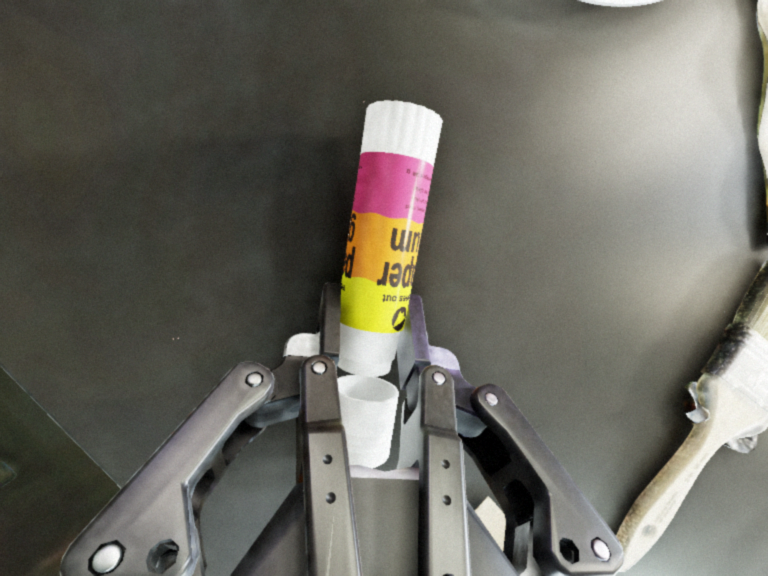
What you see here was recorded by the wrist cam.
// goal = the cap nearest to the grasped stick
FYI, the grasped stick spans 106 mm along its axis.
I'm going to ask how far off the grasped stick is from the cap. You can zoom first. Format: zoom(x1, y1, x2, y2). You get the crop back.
zoom(300, 120, 600, 420)
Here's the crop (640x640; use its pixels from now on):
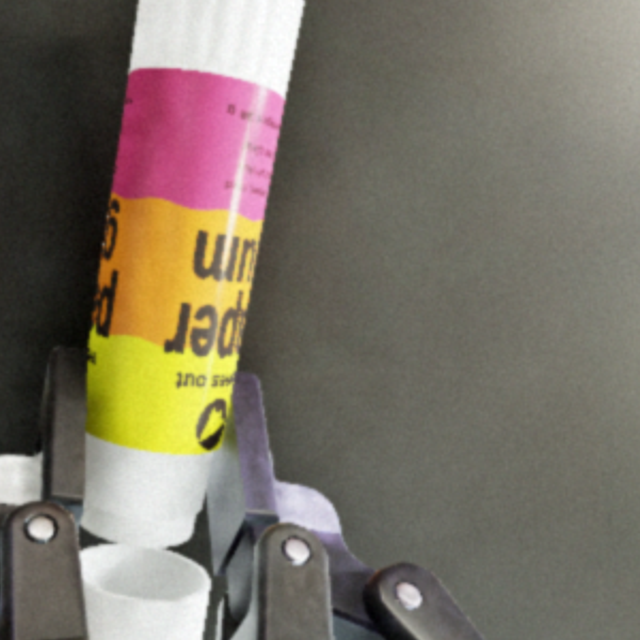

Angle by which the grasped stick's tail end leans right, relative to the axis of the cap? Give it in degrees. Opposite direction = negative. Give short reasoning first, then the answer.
Leading end at (134, 524)
50 mm back along its center line: (173, 288)
If it were straight, that would be at (168, 287)
The difference has a component of 5.8 px right
At about 4.97 px/mm, that's 5.8 / 4.97 = 1.2 mm
Its tail end leans asin(1.2 / 50) = 1° that way, so its leading end points left
Final answer: +1

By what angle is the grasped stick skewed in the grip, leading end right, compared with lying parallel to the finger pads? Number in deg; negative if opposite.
0

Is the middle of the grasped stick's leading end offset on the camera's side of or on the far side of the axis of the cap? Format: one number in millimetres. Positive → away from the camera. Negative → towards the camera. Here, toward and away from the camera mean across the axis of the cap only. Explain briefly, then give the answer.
Leading end at (134, 524), cap at (139, 570)
Gap along the axis ≈ 9.9 mm
Pushed straight in, it lands at (128, 569)
Its miss has a component of 0.4 px towards the camera
Scale that way ≈ 1.84 px/mm
Offset = 0.4 / 1.84 = 0.2 mm
Final answer: -0.2

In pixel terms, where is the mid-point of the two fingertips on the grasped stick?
(150, 390)

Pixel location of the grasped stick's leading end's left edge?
(76, 514)

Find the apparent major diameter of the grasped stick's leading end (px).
117 px

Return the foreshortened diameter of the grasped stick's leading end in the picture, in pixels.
45 px

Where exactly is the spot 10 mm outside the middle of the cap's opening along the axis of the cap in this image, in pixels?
(146, 525)

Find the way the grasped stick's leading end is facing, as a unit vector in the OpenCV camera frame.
[-0.17, 0.97, 0.16]

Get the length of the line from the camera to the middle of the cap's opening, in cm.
16.4 cm

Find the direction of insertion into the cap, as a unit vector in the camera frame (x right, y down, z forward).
[-0.14, 0.98, 0.10]

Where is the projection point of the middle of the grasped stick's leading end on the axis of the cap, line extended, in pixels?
(146, 525)
